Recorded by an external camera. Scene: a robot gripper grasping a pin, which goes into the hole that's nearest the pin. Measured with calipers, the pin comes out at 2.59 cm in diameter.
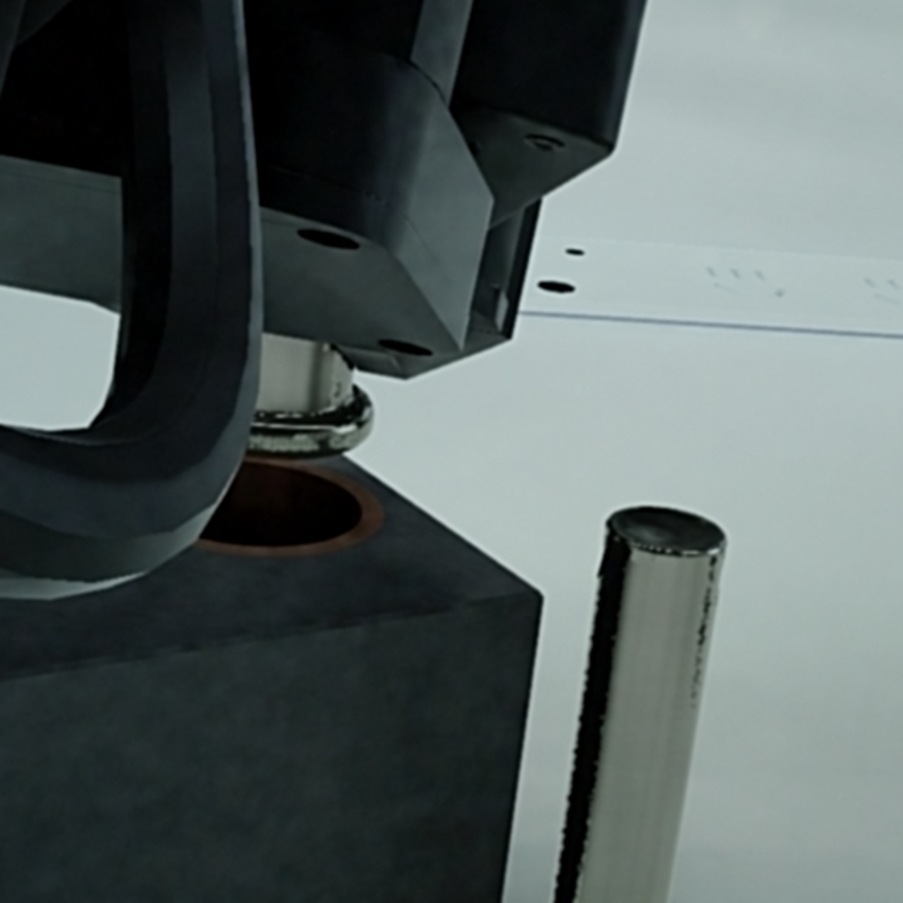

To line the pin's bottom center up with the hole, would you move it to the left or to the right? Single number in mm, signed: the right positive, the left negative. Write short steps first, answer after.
Bottom at (264, 425), hole at (248, 502)
Gap along the axis ≈ 9.1 mm
Pushed straight in, it lands at (257, 496)
Its miss has a component of 7.9 px to the right
Scale that way ≈ 8.39 px/mm
Offset = 7.9 / 8.39 = 0.9 mm
Answer: -0.9

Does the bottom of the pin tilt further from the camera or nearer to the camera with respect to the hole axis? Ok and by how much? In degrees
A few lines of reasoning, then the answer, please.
If it were straight, the pin would be seen about 70° from end-on
It's seen about 71° from end-on
Its top leans 71 - 70 = 1° further from the camera, so its bottom points nearer to the camera
Answer: 1° nearer

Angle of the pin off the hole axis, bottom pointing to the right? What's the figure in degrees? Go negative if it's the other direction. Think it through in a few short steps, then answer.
Bottom at (264, 425)
10 mm back along its center line: (272, 346)
If it were straight, that would be at (272, 346)
The difference has a component of 0.4 px to the right
At about 8.52 px/mm, that's 0.4 / 8.52 = 0.0 mm
Its top leans asin(0.0 / 10) = 0° that way
Answer: 0

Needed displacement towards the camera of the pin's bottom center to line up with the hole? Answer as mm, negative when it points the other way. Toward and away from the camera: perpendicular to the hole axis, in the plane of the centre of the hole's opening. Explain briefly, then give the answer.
Bottom at (264, 425), hole at (248, 502)
Gap along the axis ≈ 9.1 mm
Pushed straight in, it lands at (257, 496)
Its miss has a component of 6.1 px further from the camera
Scale that way ≈ 3.06 px/mm
Offset = 6.1 / 3.06 = 2.0 mm
Answer: 2.0
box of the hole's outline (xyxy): [134, 460, 362, 546]
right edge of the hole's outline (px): (362, 512)
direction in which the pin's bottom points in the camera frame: [-0.13, 0.95, 0.30]
